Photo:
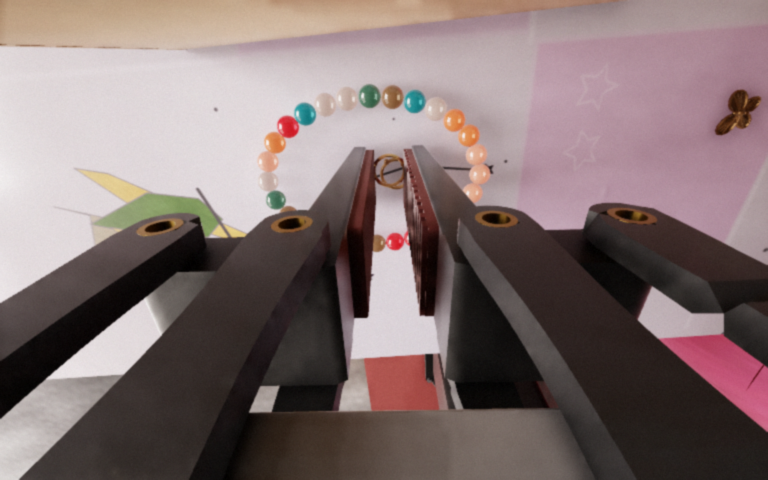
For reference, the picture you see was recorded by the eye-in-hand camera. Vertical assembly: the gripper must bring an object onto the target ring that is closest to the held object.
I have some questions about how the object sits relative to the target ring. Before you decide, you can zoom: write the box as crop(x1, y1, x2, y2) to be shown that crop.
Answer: crop(340, 120, 440, 220)
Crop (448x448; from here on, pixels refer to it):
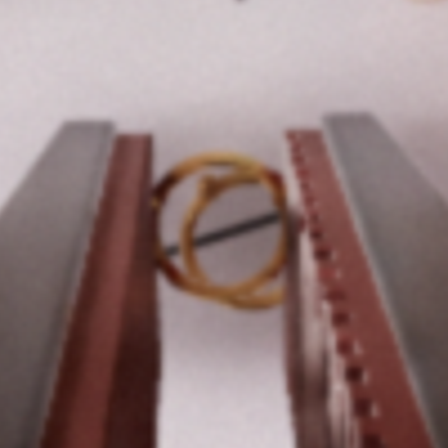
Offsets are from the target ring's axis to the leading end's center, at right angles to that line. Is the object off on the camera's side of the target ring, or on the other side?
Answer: the camera's side
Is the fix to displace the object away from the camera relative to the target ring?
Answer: Yes
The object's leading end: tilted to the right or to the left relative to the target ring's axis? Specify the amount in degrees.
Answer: 0°
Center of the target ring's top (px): (248, 241)
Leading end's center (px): (224, 221)
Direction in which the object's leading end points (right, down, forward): [0.00, -0.46, 0.89]
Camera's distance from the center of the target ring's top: 12.9 cm
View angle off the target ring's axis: 17°
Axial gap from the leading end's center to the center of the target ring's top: 3 mm
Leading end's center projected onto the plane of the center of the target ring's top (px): (223, 210)
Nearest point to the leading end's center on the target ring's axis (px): (250, 253)
